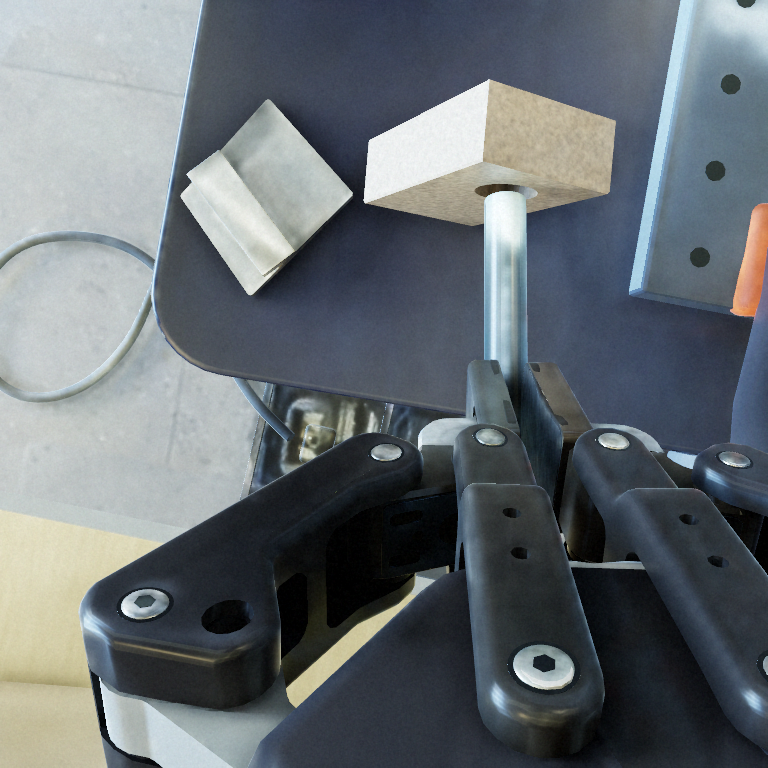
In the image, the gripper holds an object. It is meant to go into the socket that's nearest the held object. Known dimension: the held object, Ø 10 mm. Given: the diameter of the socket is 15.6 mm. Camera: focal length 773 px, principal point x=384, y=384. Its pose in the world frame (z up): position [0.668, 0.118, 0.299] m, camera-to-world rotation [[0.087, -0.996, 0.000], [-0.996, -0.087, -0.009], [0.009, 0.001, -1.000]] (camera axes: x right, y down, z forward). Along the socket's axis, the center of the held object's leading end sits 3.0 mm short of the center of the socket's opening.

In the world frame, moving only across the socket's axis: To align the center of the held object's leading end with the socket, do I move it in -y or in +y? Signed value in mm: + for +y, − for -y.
-1
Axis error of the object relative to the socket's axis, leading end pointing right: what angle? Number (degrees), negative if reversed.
-5
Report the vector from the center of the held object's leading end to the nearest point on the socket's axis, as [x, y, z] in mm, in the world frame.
[0.0, -0.8, -5.2]
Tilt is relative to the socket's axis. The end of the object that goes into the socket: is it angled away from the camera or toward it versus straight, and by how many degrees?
Away from the camera, 10°
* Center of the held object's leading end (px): x=505, y=199
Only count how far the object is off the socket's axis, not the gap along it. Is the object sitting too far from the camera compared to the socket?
No
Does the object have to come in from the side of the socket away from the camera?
No
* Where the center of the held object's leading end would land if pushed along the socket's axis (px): x=506, y=186
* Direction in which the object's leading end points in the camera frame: [0.03, -0.98, 0.19]
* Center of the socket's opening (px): x=505, y=192
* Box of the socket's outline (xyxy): [474, 183, 537, 200]
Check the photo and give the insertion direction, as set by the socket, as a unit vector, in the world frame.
[1.00, 0.00, 0.00]
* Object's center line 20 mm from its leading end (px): x=505, y=277
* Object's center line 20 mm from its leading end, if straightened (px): x=498, y=281
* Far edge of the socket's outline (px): x=505, y=200
